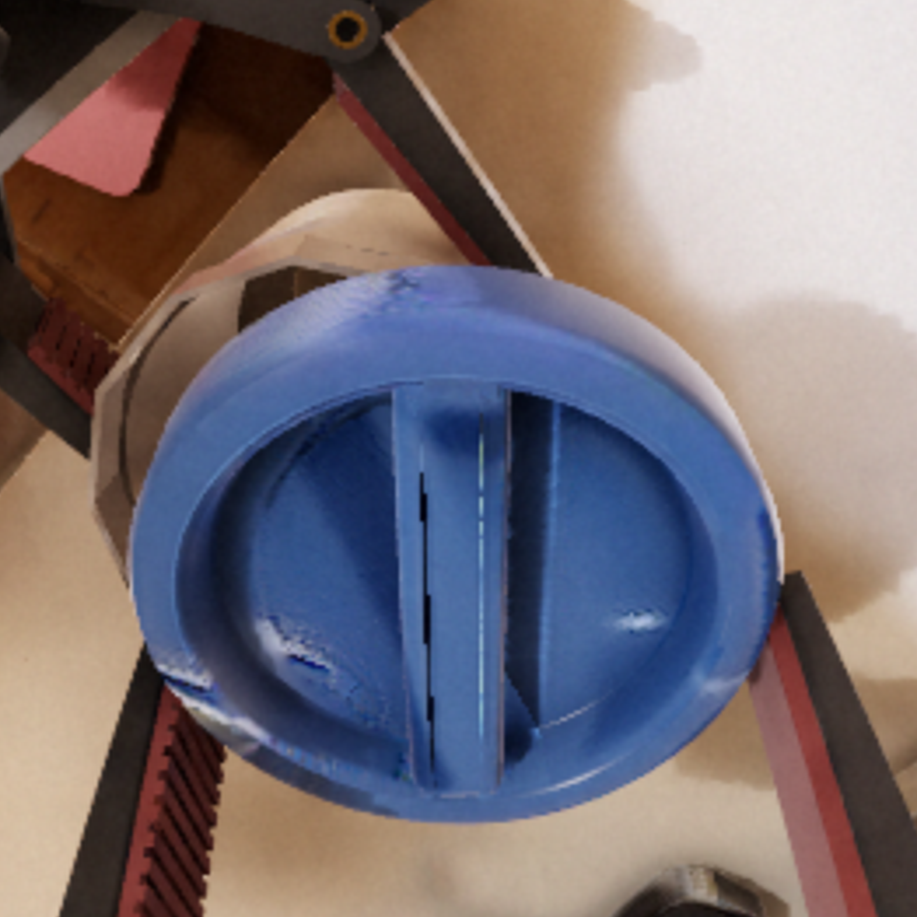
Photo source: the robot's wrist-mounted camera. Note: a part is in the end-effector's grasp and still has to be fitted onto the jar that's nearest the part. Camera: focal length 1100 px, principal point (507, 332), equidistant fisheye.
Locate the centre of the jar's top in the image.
(318, 499)

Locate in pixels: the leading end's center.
(453, 542)

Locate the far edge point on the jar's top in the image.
(288, 694)

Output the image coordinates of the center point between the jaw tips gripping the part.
(474, 611)

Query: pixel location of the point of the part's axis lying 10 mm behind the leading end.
(452, 587)

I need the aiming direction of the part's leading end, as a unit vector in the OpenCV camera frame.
[-0.04, -0.44, 0.90]

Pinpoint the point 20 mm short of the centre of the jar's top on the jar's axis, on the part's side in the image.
(299, 559)

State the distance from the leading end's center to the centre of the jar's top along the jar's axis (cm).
1.6

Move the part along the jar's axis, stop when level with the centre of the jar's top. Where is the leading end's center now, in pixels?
(455, 495)

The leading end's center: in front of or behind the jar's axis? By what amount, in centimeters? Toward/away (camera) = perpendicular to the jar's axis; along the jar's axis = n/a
0.5 cm in front

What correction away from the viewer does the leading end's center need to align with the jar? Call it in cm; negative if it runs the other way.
0.5

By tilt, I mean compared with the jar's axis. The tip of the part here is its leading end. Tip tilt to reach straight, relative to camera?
9° away from the camera.

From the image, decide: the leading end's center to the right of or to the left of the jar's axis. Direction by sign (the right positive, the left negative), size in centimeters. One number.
2.1

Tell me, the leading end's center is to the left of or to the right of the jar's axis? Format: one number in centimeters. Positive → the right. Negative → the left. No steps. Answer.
2.1

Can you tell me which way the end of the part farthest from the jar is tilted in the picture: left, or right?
Right
